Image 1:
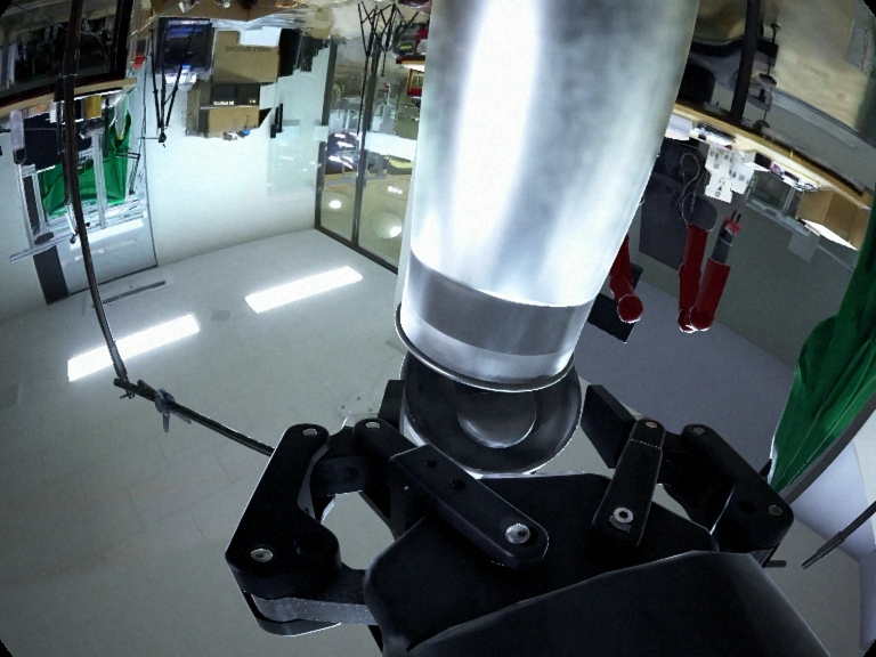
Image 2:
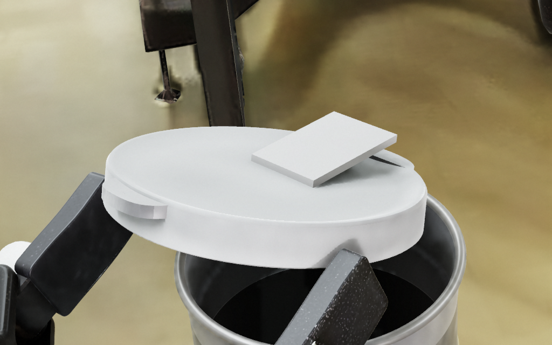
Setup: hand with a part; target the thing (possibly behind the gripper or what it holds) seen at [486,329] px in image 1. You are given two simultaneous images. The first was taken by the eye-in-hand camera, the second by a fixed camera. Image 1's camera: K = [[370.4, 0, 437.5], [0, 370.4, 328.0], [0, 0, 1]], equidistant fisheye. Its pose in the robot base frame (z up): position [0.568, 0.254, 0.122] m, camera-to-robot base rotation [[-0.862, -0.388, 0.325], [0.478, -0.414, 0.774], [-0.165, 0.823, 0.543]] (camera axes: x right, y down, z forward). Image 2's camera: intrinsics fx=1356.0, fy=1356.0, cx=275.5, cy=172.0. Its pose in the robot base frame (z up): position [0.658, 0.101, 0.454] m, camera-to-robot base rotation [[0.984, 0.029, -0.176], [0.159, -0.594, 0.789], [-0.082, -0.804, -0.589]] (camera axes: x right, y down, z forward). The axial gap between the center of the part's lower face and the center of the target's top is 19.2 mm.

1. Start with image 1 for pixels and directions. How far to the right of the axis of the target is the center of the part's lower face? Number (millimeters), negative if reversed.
11.0

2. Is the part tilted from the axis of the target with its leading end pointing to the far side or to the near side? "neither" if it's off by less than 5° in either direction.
Near side

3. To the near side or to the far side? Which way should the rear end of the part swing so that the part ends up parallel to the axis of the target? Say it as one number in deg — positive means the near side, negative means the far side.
22

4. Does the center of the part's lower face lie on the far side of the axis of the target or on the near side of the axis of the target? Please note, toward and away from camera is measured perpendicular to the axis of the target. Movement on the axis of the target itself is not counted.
Near side

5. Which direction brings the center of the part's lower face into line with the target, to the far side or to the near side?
Far side
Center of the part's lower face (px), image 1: (495, 382)
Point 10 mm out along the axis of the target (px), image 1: (481, 346)
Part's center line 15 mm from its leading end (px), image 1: (488, 395)
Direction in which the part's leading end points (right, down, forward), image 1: [0.09, -0.57, -0.82]
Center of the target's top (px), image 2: (318, 250)
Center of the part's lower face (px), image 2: (263, 213)
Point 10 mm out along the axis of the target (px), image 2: (316, 223)
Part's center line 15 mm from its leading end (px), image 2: (268, 160)
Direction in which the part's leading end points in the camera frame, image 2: [-0.10, 0.95, 0.29]
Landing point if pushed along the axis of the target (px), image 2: (269, 267)
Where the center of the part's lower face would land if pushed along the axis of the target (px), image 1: (506, 348)
